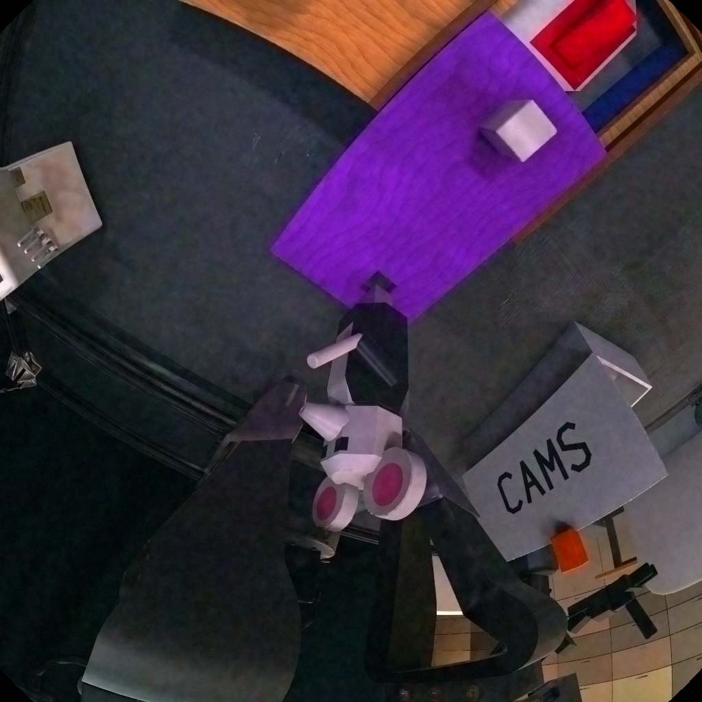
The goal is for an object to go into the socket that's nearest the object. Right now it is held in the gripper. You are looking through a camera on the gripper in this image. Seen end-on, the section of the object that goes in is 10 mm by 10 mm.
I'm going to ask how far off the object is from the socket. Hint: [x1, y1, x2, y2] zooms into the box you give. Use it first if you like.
[310, 260, 420, 370]
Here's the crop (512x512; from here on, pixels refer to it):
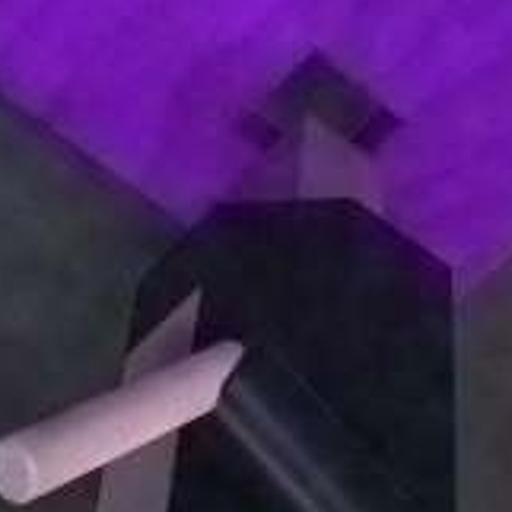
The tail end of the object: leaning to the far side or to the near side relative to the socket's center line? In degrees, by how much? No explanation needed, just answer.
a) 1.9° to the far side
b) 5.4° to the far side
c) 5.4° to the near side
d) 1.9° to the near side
b
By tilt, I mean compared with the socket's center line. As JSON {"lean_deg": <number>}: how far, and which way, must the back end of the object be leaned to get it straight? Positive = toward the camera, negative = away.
{"lean_deg": 5.4}
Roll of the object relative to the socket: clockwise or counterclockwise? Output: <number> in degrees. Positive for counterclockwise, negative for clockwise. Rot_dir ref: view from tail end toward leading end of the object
+1.7
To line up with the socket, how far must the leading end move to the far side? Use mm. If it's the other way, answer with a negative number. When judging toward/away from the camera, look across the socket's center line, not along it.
-2
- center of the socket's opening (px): (317, 124)
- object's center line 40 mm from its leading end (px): (288, 457)
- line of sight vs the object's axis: 36.1°
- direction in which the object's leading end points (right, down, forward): [0.11, -0.72, 0.68]
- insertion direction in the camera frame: [0.11, -0.65, 0.75]
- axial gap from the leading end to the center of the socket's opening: 2 mm
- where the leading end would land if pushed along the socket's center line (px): (314, 143)
